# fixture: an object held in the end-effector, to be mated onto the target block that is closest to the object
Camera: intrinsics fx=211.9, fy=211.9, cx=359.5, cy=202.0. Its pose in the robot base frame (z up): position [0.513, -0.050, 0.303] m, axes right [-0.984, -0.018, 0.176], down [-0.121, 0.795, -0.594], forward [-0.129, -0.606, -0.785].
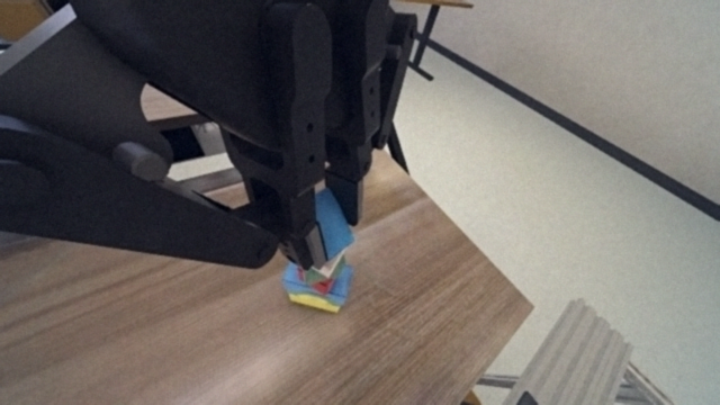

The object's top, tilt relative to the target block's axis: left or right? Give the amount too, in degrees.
0°

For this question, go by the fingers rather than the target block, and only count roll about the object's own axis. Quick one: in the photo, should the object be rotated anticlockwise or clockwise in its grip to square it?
It should be rotated anticlockwise in its grip.

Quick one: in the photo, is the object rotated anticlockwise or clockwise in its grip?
It's rotated clockwise in its grip.

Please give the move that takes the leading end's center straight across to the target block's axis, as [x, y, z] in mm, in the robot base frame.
[-0.1, -0.3, 0.0]

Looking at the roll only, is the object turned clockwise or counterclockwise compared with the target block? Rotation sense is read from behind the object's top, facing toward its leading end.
Clockwise

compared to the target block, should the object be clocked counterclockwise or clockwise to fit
counterclockwise

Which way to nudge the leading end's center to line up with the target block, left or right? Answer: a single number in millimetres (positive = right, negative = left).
0

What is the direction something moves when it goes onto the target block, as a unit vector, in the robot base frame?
[0.00, 0.00, -1.00]
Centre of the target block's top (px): [323, 240]
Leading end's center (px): [323, 238]
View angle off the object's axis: 27°
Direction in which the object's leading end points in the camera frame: [-0.17, 0.60, 0.78]
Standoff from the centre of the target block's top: 3 mm
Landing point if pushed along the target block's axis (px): [323, 240]
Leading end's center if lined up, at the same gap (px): [323, 237]
